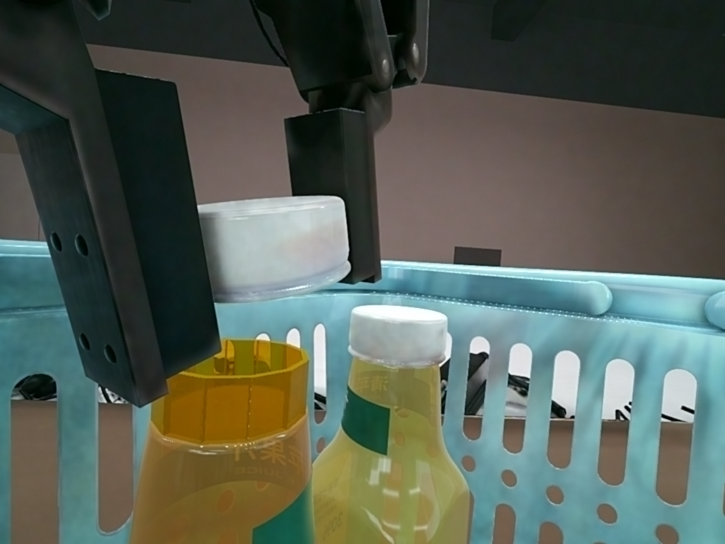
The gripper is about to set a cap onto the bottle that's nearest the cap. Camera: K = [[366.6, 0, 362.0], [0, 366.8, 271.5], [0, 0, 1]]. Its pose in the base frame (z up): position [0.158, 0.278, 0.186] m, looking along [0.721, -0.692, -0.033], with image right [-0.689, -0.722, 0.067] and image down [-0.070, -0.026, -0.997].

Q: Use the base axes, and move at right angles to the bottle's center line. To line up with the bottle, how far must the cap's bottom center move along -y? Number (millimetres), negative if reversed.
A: -6.3
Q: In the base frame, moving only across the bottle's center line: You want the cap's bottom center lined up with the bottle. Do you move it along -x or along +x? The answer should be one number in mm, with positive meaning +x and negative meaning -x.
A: 1.1
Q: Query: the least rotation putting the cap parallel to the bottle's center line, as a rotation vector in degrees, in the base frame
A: [15, 4, 0]
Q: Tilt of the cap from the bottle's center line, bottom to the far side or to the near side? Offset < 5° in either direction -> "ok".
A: far side
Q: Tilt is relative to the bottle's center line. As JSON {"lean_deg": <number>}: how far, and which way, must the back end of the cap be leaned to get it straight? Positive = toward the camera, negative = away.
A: {"lean_deg": -11}
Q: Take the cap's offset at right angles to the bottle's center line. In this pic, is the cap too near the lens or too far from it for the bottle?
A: Too far
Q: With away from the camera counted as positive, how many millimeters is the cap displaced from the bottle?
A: 2.0 mm
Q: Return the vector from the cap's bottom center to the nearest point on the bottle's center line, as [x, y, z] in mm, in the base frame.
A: [1.1, 6.3, 0.0]
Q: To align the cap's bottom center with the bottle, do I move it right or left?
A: left
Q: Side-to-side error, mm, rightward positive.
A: 6.1 mm
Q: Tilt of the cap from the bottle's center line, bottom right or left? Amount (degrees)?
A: 11° right
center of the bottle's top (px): (237, 354)
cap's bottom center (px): (268, 275)
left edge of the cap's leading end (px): (180, 286)
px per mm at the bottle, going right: 4.6
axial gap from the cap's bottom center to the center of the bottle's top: 18.4 mm
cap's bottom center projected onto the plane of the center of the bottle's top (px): (264, 352)
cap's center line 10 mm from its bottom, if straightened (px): (271, 233)
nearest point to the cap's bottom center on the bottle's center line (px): (241, 274)
